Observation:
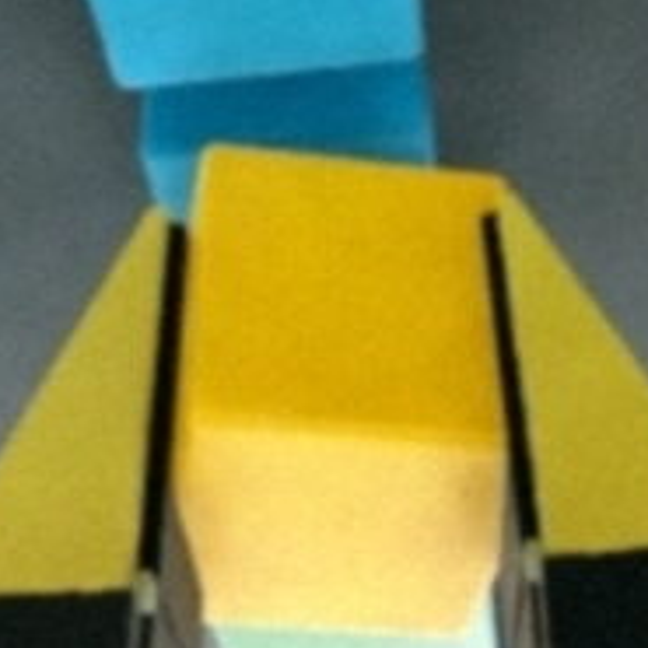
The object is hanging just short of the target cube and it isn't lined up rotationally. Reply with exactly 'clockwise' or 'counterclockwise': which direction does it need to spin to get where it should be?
counterclockwise

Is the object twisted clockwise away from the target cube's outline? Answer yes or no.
Yes

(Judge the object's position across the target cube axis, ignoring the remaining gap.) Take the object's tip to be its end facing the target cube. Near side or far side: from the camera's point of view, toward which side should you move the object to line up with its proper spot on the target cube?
Far side

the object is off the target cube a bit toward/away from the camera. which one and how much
toward, 4 mm

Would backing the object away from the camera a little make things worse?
No

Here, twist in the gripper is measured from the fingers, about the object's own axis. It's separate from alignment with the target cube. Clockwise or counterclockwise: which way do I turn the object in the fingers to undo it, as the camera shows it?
counterclockwise

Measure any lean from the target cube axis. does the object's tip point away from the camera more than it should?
yes

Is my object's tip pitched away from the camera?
Yes.

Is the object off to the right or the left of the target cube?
It's off to the right.

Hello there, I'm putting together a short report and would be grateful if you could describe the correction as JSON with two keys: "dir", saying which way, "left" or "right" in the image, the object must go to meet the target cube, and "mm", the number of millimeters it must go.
{"dir": "left", "mm": 3}

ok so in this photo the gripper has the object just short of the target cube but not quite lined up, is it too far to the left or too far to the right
too far to the right
